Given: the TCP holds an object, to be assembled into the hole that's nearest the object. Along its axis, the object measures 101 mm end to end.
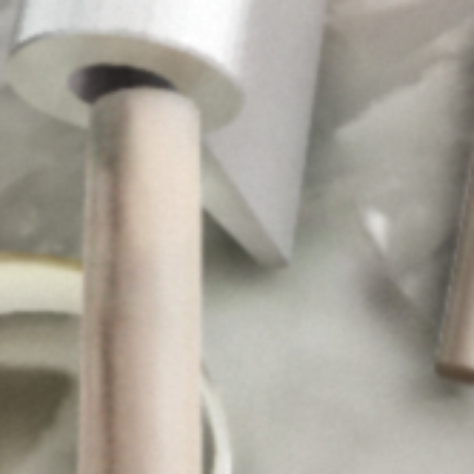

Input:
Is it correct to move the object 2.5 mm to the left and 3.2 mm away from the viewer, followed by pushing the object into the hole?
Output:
No. Swing the object's back end 8° to the left and 7° away from the viewer, pivoting on its leading end. Then make that move, and slide it straight in.
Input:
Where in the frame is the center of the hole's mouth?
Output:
(123, 90)
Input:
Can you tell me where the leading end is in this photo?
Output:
(143, 115)
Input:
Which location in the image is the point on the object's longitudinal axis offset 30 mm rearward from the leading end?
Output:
(140, 401)
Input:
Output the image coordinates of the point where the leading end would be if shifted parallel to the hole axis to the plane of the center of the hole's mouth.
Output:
(150, 81)
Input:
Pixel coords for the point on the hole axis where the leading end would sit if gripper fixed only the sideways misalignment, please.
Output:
(117, 124)
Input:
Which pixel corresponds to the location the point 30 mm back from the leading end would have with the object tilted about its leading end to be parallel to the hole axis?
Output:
(93, 404)
